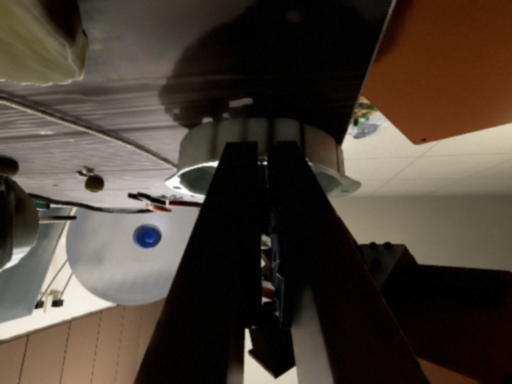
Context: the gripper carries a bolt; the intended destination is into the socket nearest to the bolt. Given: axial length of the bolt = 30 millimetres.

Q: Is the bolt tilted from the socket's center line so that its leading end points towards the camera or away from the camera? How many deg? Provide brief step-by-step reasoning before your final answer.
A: If it were straight, the bolt would be seen about 72° from end-on
It's seen about 52° from end-on
Its tail end leans 72 - 52 = 20° towards the camera, so its leading end points away from the camera
So: away, 20 degrees
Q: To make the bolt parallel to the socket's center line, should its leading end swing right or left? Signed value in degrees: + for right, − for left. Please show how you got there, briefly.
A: Leading end at [260, 165]
30 mm back along its center line: [263, 245]
If it were straight, that would be at [258, 251]
The difference has a component of 4.3 px right
At about 3.17 px/mm, that's 4.3 / 3.17 = 1.4 mm
Its tail end leans asin(1.4 / 30) = 3° that way, so its leading end points left
So: 3
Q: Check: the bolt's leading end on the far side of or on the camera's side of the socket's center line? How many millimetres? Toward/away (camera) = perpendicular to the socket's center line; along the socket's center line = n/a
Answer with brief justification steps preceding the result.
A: Leading end at [260, 165], socket at [261, 160]
Gap along the axis ≈ 1.9 mm
Pushed straight in, it lands at [260, 160]
Its miss has a component of 0.0 px towards the camera
Scale that way ≈ 0.92 px/mm
Offset = 0.0 / 0.92 = 0.0 mm
So: 0.0 mm
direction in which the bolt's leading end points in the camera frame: [-0.02, -0.85, 0.53]
